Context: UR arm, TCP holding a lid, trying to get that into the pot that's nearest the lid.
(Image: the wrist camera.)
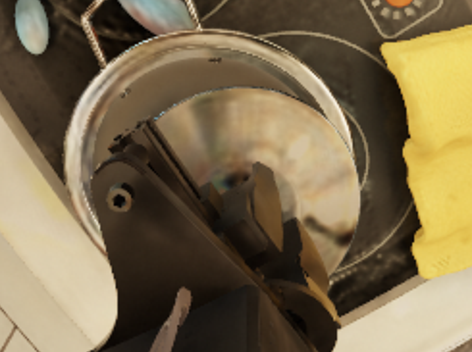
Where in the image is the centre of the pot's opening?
(207,177)
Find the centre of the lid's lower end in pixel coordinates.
(240,212)
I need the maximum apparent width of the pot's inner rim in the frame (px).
253 px
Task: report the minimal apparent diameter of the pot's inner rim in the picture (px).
232 px
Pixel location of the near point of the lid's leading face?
(246,85)
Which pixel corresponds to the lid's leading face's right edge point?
(359,210)
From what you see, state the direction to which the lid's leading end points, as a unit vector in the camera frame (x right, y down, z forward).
[-0.23, -0.06, 0.97]
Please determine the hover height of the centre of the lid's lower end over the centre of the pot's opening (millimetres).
15 mm
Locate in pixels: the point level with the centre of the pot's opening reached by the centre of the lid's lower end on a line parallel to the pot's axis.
(240,193)
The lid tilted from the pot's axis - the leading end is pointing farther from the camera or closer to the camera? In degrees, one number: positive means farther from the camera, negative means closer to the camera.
7
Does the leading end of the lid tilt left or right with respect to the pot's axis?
left
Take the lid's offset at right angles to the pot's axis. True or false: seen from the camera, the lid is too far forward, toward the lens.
False
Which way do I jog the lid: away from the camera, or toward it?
toward
